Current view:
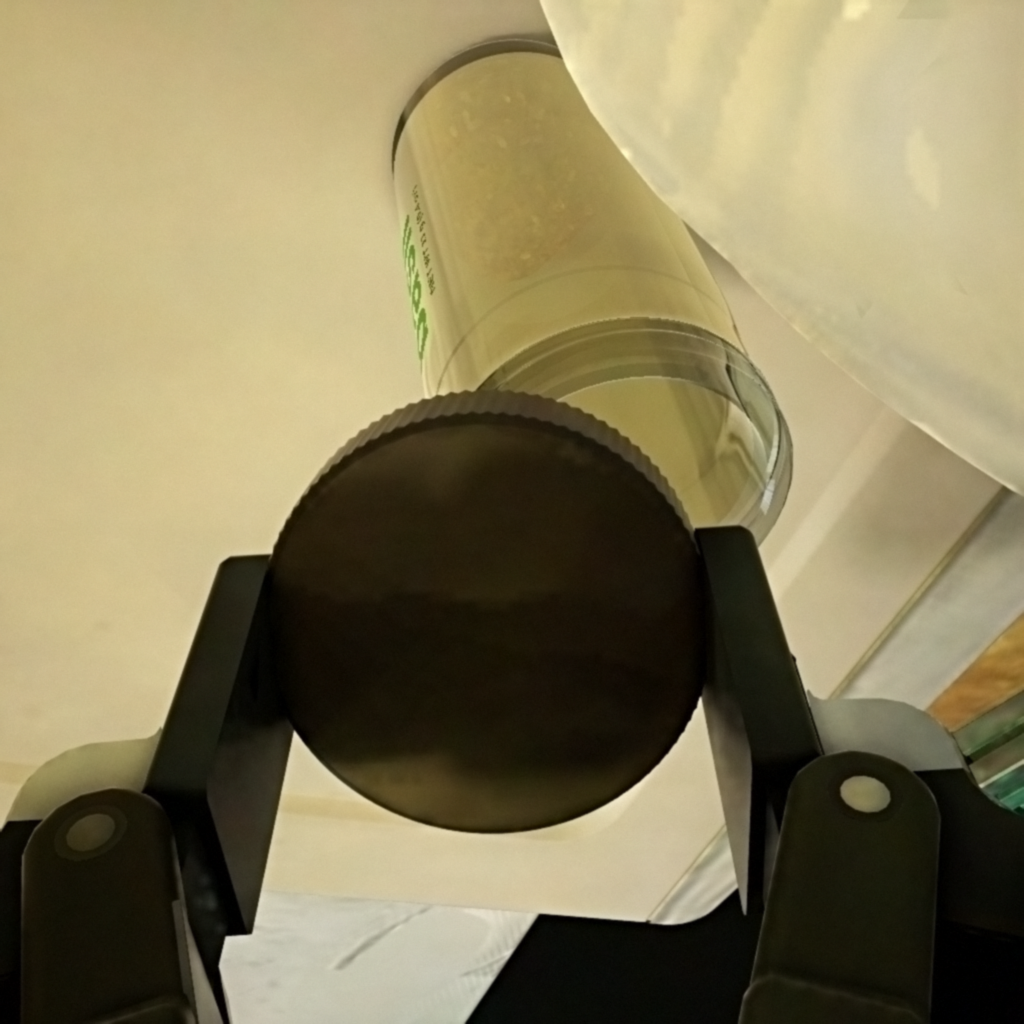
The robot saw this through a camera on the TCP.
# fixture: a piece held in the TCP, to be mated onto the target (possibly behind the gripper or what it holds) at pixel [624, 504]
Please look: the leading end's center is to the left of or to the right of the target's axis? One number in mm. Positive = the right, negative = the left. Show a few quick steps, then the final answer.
Leading end at [491, 596], target at [624, 504]
Gap along the axis ≈ 11.5 mm
Pushed straight on, it lands at [479, 533]
Its miss has a component of 147.6 px to the left
Scale that way ≈ 7.75 px/mm
Offset = 147.6 / 7.75 = 19.0 mm
Answer: -19.0
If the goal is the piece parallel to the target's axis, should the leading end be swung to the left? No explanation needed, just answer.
Yes
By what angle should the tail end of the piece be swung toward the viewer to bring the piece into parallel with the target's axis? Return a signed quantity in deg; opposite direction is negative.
-26
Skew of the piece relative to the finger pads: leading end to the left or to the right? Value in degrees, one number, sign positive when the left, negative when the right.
-2
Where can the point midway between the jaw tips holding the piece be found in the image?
[488, 591]
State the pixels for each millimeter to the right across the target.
7.8
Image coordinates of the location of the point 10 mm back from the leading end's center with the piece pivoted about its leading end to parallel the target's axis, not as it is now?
[502, 657]
